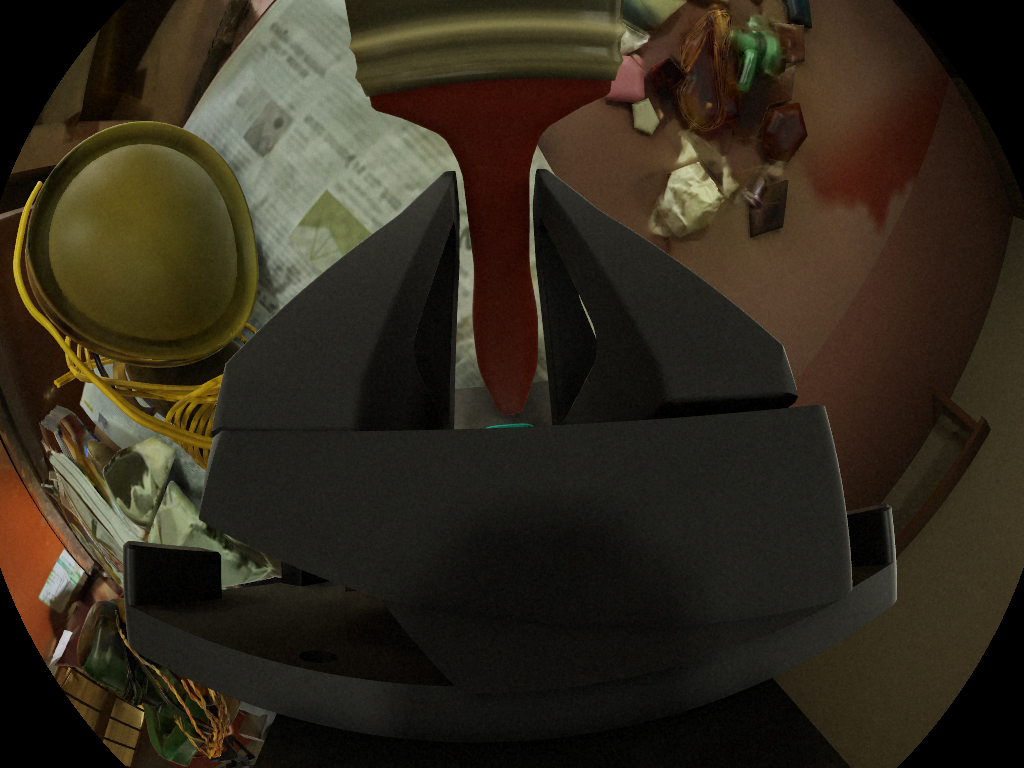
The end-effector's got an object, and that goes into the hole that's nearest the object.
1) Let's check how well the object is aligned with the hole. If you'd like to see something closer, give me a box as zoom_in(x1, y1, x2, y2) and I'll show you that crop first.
zoom_in(400, 260, 620, 480)
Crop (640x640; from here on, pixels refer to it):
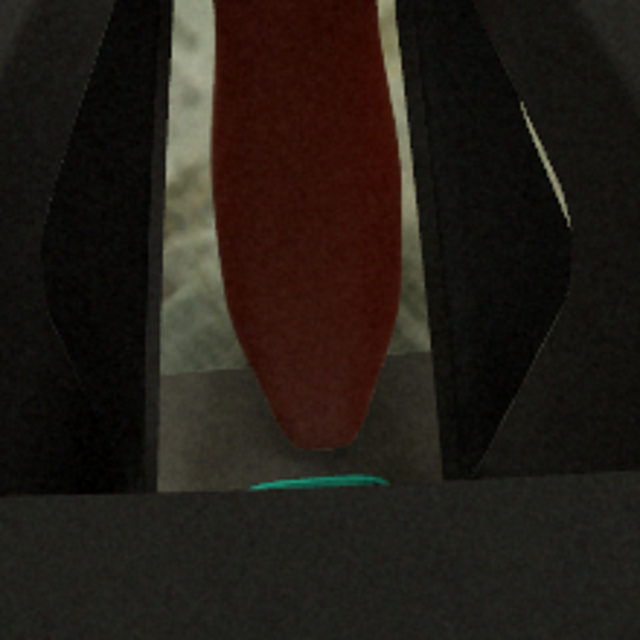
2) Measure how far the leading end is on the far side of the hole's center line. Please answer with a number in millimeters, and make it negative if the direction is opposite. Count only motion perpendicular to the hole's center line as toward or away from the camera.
11.1
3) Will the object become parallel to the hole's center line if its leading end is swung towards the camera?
Yes
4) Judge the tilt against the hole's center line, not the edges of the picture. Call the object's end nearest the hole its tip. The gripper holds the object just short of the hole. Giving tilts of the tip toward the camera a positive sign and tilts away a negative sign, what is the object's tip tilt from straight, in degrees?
-8°
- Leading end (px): x=322, y=442
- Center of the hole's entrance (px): x=315, y=510
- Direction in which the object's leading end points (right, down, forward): [0.03, 0.56, 0.83]
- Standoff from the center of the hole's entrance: 3.2 mm
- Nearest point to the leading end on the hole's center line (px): x=314, y=499
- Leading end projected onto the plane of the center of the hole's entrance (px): x=323, y=454
